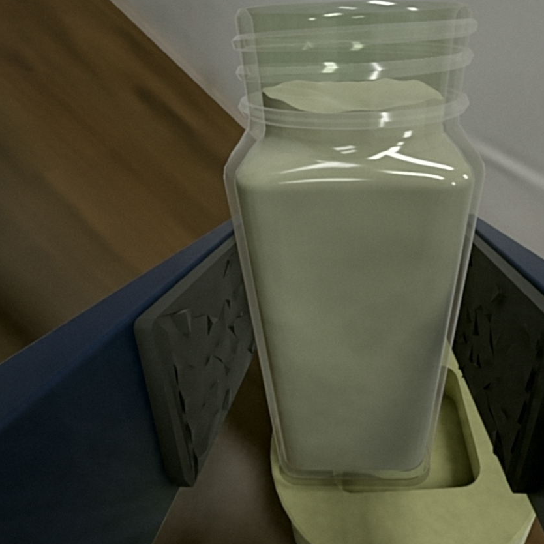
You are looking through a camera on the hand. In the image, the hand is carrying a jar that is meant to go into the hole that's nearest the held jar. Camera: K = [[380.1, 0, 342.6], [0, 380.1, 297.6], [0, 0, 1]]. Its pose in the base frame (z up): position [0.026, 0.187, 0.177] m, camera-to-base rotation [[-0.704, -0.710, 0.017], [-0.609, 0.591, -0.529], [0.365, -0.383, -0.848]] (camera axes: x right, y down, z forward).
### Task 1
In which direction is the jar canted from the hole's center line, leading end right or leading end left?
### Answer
Left
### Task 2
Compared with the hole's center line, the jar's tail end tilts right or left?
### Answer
Right
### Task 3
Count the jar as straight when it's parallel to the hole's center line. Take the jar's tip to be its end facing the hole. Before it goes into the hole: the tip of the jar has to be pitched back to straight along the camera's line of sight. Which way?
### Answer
Away from the lens
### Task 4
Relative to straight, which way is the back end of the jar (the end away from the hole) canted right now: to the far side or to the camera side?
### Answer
Far side
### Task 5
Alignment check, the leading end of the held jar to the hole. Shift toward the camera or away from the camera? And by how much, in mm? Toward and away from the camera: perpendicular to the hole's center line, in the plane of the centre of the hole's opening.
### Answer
0.9 mm away
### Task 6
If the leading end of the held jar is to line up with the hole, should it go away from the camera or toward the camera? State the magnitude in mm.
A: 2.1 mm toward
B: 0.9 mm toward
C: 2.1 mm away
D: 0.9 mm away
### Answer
D
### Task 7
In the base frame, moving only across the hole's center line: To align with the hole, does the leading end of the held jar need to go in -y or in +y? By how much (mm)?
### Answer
10.4 mm -y
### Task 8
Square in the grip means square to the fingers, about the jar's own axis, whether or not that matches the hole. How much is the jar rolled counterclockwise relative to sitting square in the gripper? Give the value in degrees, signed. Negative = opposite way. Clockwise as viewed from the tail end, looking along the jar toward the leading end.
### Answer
1
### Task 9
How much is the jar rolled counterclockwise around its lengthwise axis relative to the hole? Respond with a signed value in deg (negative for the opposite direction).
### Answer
0
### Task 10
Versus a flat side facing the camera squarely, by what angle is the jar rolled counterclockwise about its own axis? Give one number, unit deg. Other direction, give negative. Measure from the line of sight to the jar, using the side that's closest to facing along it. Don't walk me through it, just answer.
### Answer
0
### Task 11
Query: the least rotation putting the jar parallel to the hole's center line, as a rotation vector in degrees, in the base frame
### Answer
[-8, 3, 6]
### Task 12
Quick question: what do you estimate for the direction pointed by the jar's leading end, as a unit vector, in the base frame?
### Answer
[-0.58, 0.17, -0.79]
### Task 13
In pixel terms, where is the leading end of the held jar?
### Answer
(353, 419)
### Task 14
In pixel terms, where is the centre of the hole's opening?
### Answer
(399, 421)
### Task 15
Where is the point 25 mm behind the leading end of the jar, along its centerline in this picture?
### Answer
(353, 360)
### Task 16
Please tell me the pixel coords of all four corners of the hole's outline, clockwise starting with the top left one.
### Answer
(336, 374), (453, 363), (485, 485), (332, 494)
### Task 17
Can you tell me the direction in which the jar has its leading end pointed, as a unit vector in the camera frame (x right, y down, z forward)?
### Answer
[0.02, 0.82, 0.57]
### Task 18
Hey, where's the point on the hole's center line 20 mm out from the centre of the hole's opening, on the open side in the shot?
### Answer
(394, 383)
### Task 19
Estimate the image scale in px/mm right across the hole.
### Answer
3.2
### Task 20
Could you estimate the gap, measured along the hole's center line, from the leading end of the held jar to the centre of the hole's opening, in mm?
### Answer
7.5
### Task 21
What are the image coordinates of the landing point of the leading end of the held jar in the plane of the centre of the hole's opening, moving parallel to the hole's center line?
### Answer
(357, 432)
